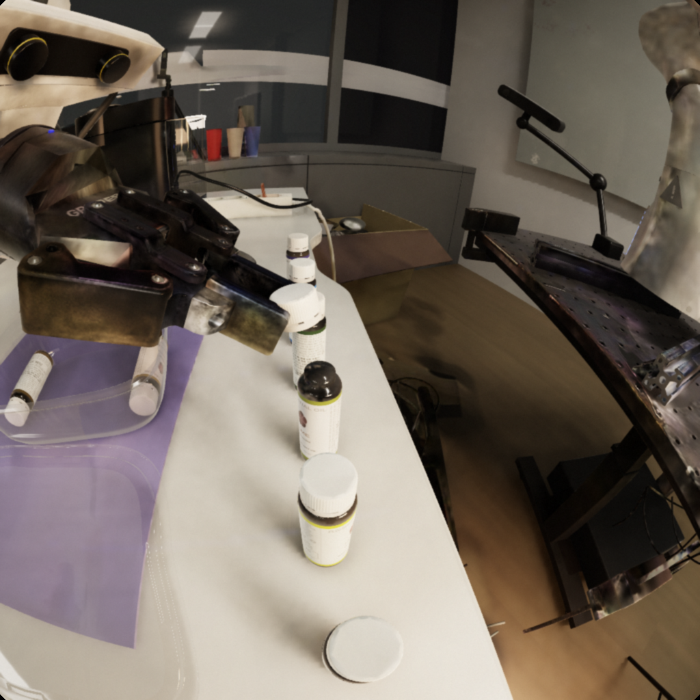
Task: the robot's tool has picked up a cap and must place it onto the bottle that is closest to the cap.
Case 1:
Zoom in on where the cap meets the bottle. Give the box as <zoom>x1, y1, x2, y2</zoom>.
<zoom>220, 270, 360, 410</zoom>
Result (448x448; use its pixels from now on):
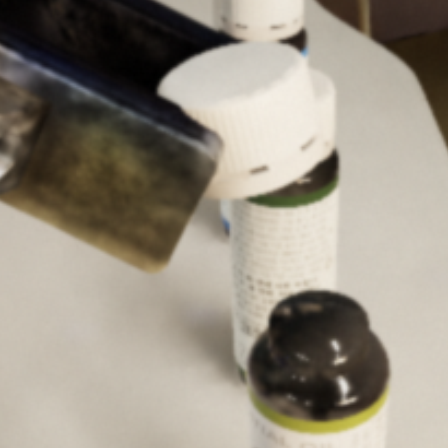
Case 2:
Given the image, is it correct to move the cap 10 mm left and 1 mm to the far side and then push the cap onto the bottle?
Not yet. That move goes the wrong way. Tilt the cap's upper end 12° right and 3° to the near side, pivoting on its leading end. Move the cap 10 mm right and 1 mm to the far side. Then guide it straight on.
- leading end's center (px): (251, 159)
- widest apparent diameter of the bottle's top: 102 px
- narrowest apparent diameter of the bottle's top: 65 px
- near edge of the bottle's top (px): (320, 355)
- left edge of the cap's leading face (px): (178, 173)
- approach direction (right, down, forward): [-0.07, 0.80, 0.60]
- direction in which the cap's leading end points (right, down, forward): [0.15, 0.81, 0.56]
